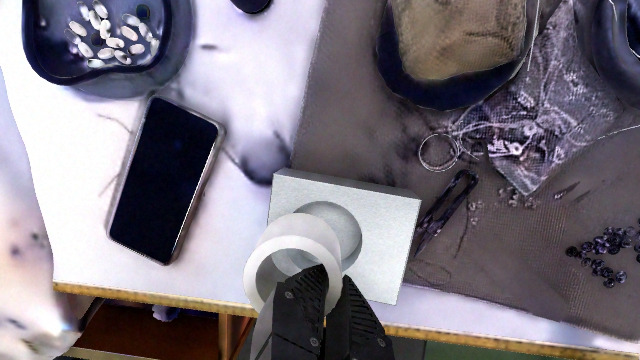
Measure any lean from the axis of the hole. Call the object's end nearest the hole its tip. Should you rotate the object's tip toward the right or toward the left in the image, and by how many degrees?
Toward the right, 4°
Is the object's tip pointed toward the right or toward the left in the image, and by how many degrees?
Toward the left, 4°
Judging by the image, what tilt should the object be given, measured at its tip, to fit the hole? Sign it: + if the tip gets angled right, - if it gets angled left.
4°
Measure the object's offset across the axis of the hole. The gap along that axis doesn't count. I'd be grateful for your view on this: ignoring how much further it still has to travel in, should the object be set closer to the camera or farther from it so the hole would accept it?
closer
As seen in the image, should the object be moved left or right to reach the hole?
Right
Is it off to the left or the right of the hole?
left
